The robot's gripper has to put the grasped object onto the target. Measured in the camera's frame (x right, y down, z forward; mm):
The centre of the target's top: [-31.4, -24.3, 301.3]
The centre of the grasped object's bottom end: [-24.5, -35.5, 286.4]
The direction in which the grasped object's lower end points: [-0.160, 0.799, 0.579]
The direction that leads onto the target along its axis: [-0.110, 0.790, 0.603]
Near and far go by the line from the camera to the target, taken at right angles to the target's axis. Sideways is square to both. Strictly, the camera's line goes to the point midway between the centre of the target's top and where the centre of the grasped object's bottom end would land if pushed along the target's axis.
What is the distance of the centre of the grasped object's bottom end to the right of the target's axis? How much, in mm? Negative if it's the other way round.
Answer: 4.6
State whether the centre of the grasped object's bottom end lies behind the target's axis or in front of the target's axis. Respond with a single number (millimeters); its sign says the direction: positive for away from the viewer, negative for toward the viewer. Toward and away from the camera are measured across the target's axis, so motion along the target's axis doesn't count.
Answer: -5.3
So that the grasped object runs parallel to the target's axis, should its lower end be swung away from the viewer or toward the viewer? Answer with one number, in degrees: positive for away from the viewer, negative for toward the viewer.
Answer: 1
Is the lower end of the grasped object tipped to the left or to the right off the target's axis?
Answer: left
